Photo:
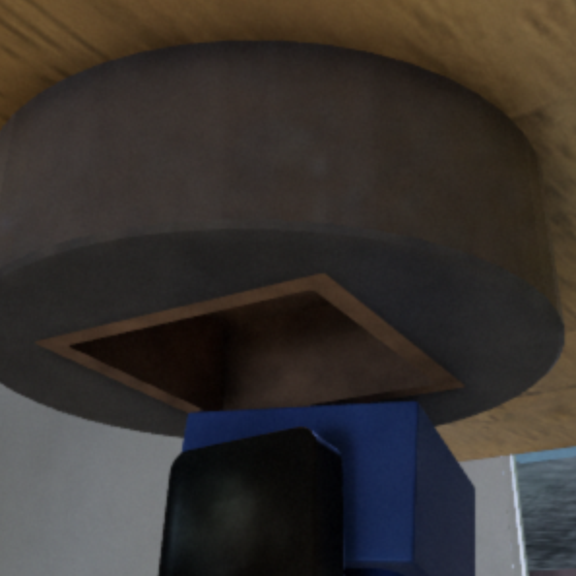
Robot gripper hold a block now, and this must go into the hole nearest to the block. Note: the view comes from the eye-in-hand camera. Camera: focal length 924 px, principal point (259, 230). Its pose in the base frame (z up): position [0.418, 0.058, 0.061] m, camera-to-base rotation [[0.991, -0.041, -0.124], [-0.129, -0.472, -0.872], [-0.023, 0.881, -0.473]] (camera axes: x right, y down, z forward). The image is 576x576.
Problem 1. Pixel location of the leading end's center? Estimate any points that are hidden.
(337, 450)
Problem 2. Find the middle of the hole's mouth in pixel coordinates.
(259, 365)
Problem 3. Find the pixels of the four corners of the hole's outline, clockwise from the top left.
(67, 345), (312, 289), (437, 383), (222, 418)
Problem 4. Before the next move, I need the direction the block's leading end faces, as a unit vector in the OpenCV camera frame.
[0.12, -0.83, 0.54]
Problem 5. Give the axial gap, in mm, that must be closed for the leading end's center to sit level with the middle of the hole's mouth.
5 mm
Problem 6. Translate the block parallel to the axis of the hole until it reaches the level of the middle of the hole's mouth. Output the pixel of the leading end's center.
(336, 416)
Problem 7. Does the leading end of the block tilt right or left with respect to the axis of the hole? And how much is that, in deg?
5 deg right
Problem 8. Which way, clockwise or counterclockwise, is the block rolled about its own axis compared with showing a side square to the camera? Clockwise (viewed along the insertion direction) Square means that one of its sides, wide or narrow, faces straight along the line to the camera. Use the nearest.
counterclockwise
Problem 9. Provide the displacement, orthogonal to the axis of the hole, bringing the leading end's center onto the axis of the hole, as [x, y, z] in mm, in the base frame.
[-8.3, 21.5, 0.0]
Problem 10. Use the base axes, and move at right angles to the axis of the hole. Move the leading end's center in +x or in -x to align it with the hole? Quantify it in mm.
8 mm -x
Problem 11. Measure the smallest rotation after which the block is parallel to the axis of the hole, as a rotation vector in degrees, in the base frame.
[5, 5, 0]
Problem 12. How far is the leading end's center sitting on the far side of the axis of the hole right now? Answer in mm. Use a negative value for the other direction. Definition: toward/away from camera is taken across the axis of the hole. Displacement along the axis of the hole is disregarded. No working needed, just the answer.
21
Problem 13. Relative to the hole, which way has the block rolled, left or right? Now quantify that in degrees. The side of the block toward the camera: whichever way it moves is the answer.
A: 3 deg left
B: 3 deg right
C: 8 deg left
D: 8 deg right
D
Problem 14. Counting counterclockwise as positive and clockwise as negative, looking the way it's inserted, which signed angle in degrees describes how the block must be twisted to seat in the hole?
8°
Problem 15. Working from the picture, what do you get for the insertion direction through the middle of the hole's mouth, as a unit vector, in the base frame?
[0.00, 0.00, -1.00]
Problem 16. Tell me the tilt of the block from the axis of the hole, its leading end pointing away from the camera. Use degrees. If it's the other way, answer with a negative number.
5
